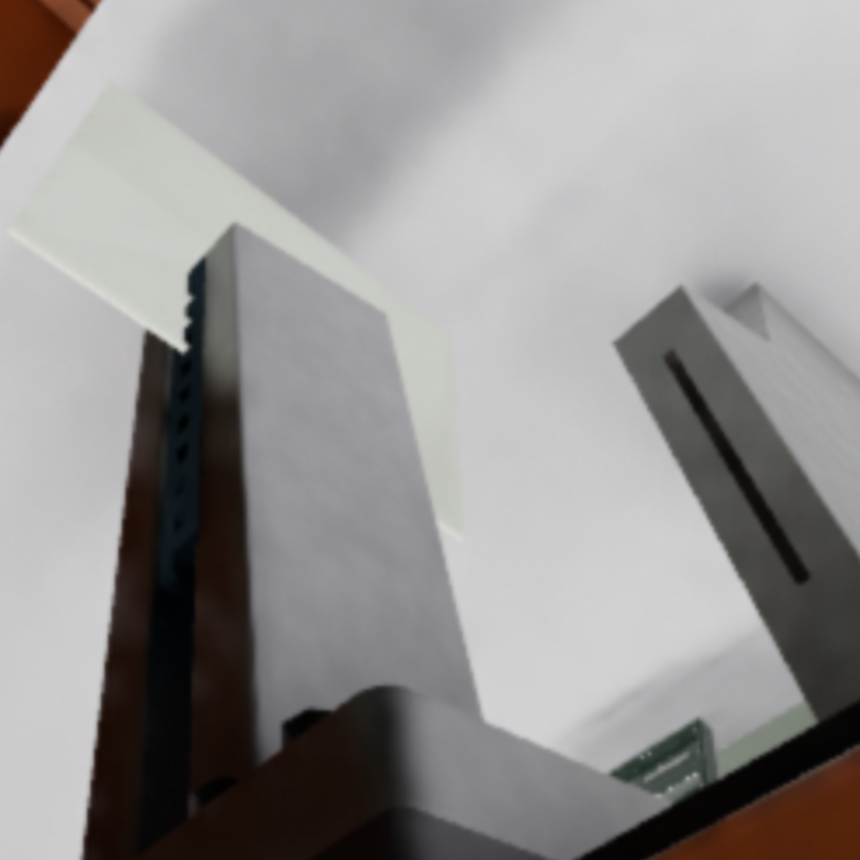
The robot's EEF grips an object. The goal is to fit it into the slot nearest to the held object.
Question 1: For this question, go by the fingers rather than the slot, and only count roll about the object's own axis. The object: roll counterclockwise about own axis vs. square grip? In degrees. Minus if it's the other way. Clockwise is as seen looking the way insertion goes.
-2

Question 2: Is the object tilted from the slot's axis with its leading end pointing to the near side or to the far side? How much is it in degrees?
13 degrees to the near side

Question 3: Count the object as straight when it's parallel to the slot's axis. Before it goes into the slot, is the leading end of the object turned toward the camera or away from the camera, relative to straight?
toward

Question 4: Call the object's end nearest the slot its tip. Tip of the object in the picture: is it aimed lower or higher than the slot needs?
lower

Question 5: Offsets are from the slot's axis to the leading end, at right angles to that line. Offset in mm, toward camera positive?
-12 mm

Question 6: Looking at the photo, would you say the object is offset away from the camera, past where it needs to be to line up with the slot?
Yes

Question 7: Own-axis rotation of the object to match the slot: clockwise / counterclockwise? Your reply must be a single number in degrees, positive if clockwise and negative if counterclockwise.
-3

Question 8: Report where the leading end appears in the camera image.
[458, 429]

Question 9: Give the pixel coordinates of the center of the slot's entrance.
[728, 454]

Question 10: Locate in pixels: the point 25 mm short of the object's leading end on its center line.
[312, 322]

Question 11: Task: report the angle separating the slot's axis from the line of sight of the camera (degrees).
38

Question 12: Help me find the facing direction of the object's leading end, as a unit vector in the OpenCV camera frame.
[0.78, 0.58, 0.24]

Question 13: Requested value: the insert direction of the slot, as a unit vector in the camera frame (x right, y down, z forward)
[0.78, 0.42, 0.46]

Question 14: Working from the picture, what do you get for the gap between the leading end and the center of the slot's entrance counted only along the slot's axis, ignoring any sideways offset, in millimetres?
33

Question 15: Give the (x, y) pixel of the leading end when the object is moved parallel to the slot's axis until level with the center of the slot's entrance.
[617, 508]

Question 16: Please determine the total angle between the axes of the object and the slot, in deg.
15
